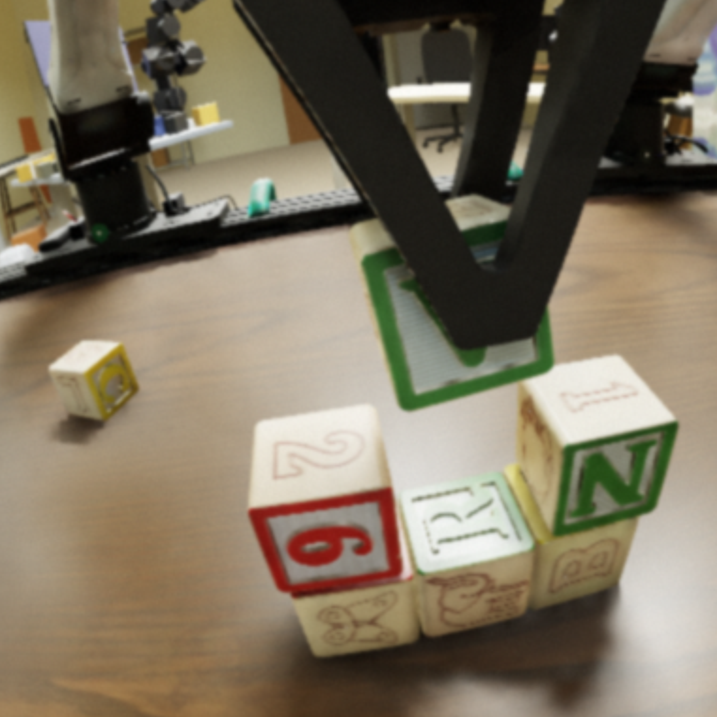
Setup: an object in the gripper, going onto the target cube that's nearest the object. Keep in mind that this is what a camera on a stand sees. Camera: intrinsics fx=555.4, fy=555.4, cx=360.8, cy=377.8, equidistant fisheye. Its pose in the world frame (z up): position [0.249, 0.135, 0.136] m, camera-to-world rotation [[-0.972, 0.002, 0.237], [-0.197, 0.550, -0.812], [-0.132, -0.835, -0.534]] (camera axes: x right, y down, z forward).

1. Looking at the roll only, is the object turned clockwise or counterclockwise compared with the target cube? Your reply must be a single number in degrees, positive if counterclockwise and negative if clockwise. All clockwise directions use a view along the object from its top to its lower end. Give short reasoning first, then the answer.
Across its lower end, its midline runs from [390, 380] to [527, 342]
Matched to the target cube, that would run from [390, 381] to [527, 342]
So it's rolled about 1° clockwise
Final answer: -1

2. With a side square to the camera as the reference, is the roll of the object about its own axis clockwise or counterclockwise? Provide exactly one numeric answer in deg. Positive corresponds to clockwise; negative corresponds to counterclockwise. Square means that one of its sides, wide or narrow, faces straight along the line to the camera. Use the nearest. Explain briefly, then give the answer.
Across its lower end, its midline runs from [390, 380] to [527, 342]
Square to the camera, that would run from [389, 375] to [531, 347]
So it's rolled about 10° counterclockwise
Final answer: -10

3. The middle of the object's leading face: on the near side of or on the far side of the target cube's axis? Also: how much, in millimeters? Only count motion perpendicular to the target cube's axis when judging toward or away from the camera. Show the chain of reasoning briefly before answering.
Lower end at [460, 361], target cube at [463, 517]
Gap along the axis ≈ 46.7 mm
Pushed straight on, it lands at [464, 518]
Its miss has a component of 1.1 px to the near side
Scale that way ≈ 2.88 px/mm
Offset = 1.1 / 2.88 = 0.4 mm
Final answer: 0.4 mm to the near side

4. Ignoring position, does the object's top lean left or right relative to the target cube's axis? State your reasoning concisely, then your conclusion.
Lower end at [460, 361]
10 mm back along its center line: [451, 316]
If it were straight, that would be at [458, 317]
The difference has a component of 6.9 px left
At about 5.12 px/mm, that's 6.9 / 5.12 = 1.3 mm
Its top leans asin(1.3 / 10) = 7° that way, so its lower end points right
Final answer: left

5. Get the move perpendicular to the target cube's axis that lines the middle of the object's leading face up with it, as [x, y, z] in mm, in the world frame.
[0.3, -0.3, 0.0]

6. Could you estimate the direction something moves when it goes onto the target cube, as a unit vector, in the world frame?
[0.00, 0.00, -1.00]

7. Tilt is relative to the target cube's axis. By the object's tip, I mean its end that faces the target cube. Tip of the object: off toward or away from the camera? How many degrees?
Toward, 6°

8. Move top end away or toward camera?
toward

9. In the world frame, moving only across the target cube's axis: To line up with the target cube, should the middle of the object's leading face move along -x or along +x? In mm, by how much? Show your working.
Move right ≈ -0.3 mm, along [-1.00, -0.07, 0.00]
Move to the far side ≈ 0.4 mm, along [0.07, -1.00, 0.00]
x: -0.3 × -1.0 + 0.4 × 0.07 = 0.3 mm
Final answer: 0.3 mm +x
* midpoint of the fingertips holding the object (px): [468, 309]
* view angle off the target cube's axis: 42°
